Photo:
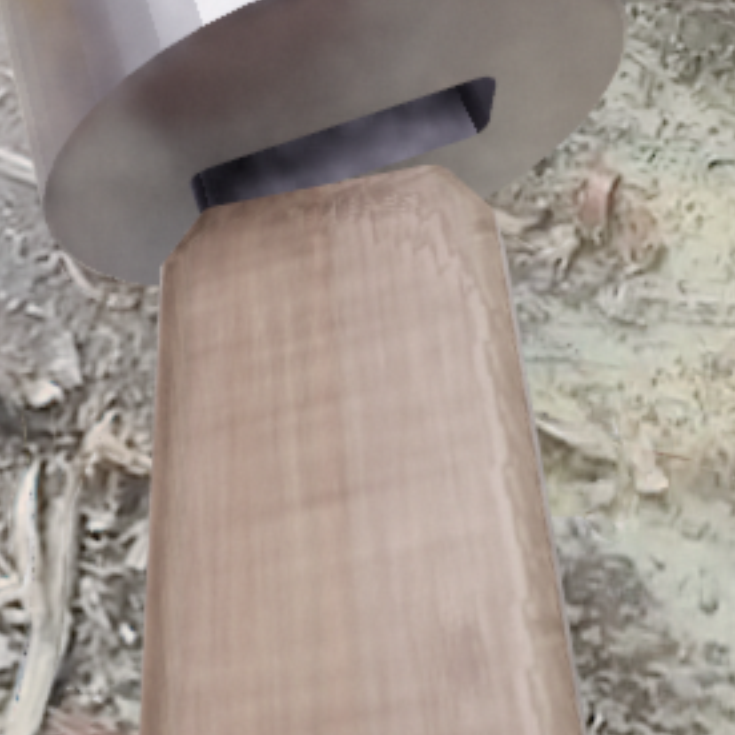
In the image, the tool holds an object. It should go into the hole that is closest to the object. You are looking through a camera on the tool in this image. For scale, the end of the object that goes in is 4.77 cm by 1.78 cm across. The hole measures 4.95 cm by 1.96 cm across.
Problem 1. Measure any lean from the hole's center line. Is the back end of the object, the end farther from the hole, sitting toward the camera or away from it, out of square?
Toward the camera
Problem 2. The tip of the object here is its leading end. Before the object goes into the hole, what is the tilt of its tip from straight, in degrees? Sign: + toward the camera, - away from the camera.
-10°
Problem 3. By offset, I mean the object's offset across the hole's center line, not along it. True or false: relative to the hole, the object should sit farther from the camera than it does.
True
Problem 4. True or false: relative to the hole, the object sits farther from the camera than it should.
False
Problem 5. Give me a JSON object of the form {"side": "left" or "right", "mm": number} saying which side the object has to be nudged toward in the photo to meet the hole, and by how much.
{"side": "right", "mm": 5.5}
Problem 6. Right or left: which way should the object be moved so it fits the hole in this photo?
right
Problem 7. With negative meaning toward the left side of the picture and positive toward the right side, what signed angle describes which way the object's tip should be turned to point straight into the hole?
-14°
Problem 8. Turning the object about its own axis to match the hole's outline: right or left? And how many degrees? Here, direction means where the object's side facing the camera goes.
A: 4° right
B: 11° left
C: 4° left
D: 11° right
D
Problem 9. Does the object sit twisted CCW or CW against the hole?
It sits twisted 11° CCW.
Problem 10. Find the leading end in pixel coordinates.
(328, 211)
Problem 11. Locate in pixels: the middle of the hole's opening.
(345, 152)
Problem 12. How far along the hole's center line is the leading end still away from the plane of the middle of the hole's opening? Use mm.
11.8 mm
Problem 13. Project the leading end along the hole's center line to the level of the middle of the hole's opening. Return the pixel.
(303, 142)
